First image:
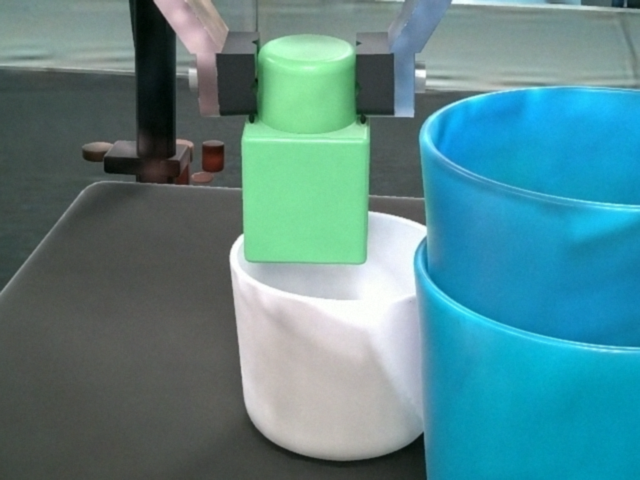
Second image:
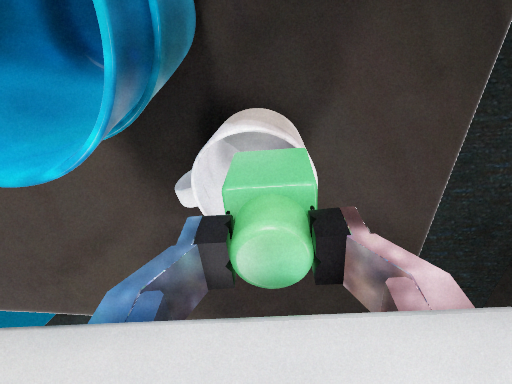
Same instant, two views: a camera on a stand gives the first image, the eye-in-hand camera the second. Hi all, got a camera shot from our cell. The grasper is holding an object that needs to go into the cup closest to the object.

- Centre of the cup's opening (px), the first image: (345, 254)
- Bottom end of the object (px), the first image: (307, 237)
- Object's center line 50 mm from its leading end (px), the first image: (308, 59)
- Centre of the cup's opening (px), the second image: (252, 189)
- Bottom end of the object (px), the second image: (272, 182)
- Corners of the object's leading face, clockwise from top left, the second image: (233, 151), (306, 146), (307, 210), (241, 213)
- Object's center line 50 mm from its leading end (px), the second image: (271, 254)
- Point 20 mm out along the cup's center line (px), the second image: (249, 213)
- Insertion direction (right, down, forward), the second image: [0.06, -0.53, 0.84]
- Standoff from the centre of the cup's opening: 8 mm
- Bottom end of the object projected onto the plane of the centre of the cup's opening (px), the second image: (272, 173)
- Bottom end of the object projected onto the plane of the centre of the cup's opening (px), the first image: (307, 265)

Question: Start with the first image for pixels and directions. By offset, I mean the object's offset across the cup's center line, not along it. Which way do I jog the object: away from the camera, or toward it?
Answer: away

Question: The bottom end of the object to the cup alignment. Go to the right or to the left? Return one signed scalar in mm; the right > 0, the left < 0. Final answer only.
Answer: 10

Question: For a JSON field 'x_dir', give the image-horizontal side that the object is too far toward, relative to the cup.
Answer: left

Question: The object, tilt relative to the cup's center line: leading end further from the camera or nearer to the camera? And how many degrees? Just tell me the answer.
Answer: Further, 4 degrees

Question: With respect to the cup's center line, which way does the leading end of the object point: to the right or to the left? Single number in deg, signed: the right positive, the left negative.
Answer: 1

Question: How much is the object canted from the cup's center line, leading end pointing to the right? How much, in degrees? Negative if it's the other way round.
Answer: 1
